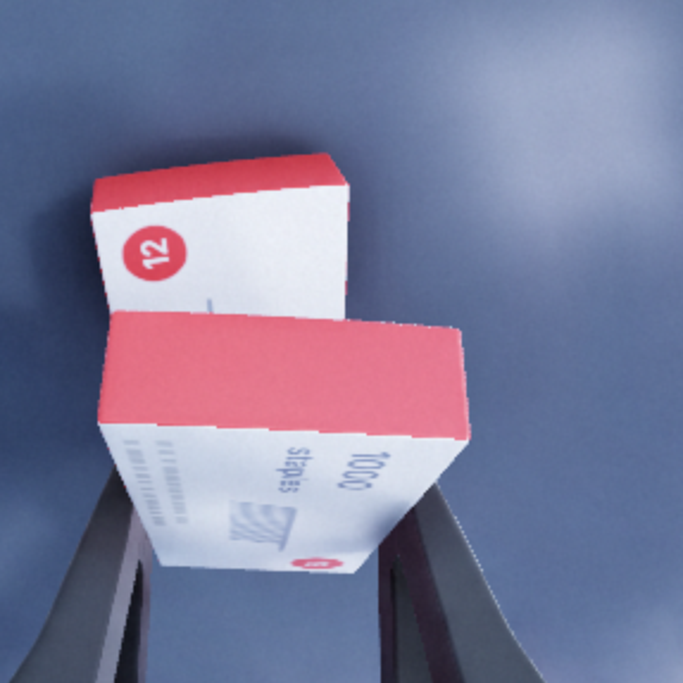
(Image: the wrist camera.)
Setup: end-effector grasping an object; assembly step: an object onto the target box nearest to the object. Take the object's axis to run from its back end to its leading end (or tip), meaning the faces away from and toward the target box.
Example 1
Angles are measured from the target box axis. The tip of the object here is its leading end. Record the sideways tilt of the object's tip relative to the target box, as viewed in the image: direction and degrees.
Right, 13.0°
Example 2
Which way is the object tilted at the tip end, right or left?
Right
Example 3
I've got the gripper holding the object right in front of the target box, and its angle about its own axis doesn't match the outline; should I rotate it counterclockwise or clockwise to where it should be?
Rotate it 3.5° counterclockwise.
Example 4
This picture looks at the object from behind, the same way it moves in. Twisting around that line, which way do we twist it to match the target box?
Counterclockwise.
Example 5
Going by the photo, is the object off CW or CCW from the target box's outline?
It's off 3.5° CW.
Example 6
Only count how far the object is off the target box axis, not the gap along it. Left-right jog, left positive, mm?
3 mm
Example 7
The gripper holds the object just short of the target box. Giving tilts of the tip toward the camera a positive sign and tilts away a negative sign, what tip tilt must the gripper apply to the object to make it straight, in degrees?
-23.7°
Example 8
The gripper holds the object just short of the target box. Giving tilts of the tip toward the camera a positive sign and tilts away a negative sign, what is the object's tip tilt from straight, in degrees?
+23.7°
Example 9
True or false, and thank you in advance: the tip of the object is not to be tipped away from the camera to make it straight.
False
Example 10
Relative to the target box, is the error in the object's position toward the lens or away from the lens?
Toward the lens
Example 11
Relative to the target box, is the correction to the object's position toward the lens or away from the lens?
Away from the lens
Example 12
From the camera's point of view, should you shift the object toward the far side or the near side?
The far side
